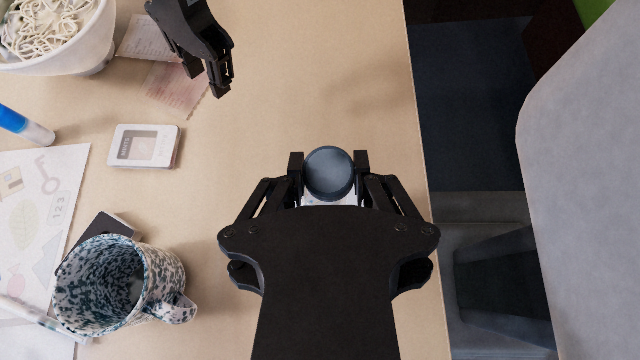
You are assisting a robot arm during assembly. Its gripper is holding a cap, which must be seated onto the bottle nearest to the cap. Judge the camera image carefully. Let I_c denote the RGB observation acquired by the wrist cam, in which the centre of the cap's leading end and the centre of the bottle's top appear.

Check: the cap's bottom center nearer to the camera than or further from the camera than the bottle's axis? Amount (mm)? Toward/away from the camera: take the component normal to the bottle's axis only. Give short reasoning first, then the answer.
Bottom at (329,177), bottle at (321,188)
Gap along the axis ≈ 6.2 mm
Pushed straight on, it lands at (329,180)
Its miss has a component of 7.2 px further from the camera
Scale that way ≈ 1.52 px/mm
Offset = 7.2 / 1.52 = 4.7 mm
Answer: 4.7 mm further
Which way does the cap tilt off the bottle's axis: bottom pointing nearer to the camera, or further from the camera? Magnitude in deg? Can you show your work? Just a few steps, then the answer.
If it were straight, the cap would be seen about 19° from end-on
It's seen about 13° from end-on
Its back end leans 19 - 13 = 6° nearer to the camera, so its bottom points further from the camera
Answer: 6° further
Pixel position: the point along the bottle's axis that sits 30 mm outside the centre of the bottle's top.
(318,172)
